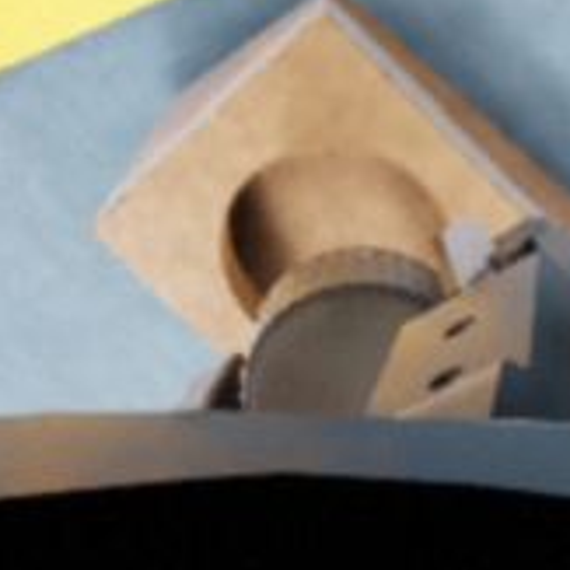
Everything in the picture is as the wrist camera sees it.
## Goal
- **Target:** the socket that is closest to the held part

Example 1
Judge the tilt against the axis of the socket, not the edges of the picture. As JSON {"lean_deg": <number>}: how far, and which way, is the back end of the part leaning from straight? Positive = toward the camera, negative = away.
{"lean_deg": 9}
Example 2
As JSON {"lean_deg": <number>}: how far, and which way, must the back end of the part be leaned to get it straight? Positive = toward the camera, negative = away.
{"lean_deg": -9}
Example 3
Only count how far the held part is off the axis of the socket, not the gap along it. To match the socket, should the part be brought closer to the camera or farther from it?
Closer
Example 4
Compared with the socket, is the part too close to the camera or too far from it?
Too far
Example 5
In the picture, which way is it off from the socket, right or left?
right
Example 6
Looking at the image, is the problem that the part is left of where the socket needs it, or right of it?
It's right of it.
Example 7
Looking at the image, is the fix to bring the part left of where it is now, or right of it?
The fix is to bring it left.
